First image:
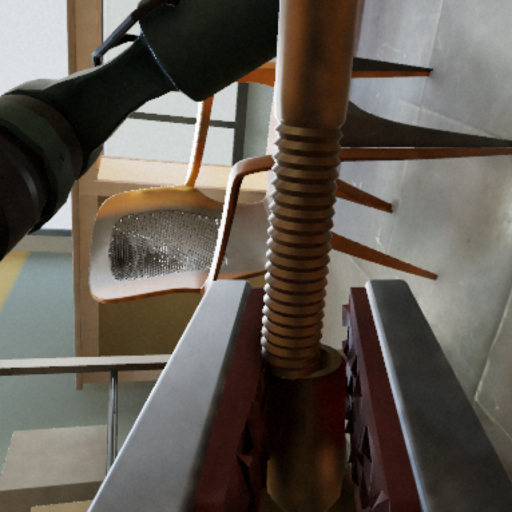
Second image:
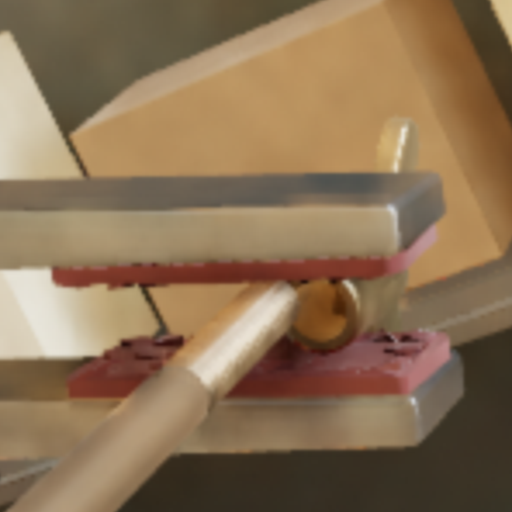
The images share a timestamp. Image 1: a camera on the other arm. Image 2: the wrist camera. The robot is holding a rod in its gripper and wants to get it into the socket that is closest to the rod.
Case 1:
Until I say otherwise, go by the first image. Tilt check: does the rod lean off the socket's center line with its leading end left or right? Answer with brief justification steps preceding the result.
Leading end at (288, 368)
30 mm back along its center line: (313, 70)
If it were straight, that would be at (282, 68)
The difference has a component of 30.8 px right
At about 11.44 px/mm, that's 30.8 / 11.44 = 2.7 mm
Its tail end leans asin(2.7 / 30) = 5° that way, so its leading end points left
Answer: Left
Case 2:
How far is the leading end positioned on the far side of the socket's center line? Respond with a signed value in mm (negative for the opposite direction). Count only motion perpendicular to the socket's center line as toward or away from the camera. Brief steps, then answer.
The first image: leading end at (288, 368), socket at (304, 358)
The second image: leading end at (274, 301), socket at (318, 311)
Let g be the gap along the axis, d the offset away from the first image's camera, and s the offset to the right in the first image
s ≈ -1.7 mm
In the first image it looks -1.0 mm out along the axis: 0.88 g + 0.48 d + 0.01 s = -1.0
In the second image it looks 2.9 mm out along the axis: 0.41 g - 0.76 d + 0.51 s = 2.9
Solving: g = 1.2 mm, d = -4.3 mm
Answer: -4.3
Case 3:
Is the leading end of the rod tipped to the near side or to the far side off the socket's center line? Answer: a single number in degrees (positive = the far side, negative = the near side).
2
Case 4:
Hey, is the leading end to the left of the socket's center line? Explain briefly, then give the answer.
Leading end at (288, 368), socket at (304, 358)
Gap along the axis ≈ 1.2 mm
Pushed straight in, it lands at (289, 378)
Its miss has a component of 15.3 px left
Scale that way ≈ 8.93 px/mm
Offset = 15.3 / 8.93 = 1.7 mm
Answer: Yes
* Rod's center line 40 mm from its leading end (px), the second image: (116, 456)
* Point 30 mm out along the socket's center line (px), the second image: (216, 396)
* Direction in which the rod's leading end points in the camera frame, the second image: [0.34, -0.28, 0.90]
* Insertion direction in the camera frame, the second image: [0.33, -0.19, 0.93]
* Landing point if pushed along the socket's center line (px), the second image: (277, 298)
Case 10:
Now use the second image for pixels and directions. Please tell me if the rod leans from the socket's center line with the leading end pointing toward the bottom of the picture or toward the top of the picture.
Up
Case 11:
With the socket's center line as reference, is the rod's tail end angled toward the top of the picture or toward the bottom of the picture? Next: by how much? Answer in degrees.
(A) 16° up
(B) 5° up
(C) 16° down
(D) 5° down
D
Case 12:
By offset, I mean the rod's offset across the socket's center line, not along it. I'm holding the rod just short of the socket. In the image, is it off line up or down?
up
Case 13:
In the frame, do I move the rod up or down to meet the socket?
down
